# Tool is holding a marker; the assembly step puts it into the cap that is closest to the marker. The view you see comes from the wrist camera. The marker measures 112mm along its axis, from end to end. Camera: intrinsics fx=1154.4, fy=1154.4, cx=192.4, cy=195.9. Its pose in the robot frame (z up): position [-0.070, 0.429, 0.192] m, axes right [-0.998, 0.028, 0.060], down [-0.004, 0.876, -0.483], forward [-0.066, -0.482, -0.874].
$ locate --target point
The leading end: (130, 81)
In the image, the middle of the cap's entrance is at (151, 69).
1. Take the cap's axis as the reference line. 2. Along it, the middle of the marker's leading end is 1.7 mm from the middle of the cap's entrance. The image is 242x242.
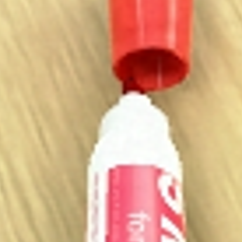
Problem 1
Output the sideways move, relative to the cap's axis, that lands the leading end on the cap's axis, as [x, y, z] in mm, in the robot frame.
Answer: [-3.9, 0.0, 1.6]

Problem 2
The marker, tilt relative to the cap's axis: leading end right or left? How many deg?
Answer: 0 degrees

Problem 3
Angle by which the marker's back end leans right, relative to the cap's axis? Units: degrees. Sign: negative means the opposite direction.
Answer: 0

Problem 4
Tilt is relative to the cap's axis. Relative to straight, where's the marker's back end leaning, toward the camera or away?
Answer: It's leaning toward the camera.

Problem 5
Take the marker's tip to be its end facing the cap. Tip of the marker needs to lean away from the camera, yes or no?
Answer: No

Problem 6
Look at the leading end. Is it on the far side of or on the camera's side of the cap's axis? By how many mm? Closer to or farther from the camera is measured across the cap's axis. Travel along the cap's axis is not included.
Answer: 1.5 mm to the far side

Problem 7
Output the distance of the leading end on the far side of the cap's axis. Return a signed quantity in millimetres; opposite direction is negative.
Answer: 1.5

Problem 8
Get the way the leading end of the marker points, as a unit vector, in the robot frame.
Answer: [0.00, -0.96, -0.27]

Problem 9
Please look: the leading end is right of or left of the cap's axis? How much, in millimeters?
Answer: 4.0 mm left

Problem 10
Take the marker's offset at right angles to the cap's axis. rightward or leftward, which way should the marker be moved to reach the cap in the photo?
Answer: rightward

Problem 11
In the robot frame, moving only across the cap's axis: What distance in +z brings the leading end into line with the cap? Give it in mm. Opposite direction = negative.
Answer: 1.6

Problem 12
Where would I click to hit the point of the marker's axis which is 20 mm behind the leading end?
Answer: (131, 152)

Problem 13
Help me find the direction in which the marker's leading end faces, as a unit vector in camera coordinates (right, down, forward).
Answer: [-0.04, -0.71, 0.70]

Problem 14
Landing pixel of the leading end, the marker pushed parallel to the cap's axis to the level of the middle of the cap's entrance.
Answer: (130, 74)

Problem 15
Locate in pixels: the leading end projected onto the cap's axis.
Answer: (151, 77)

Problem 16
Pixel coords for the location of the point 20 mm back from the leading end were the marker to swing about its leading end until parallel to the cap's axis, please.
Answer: (130, 171)
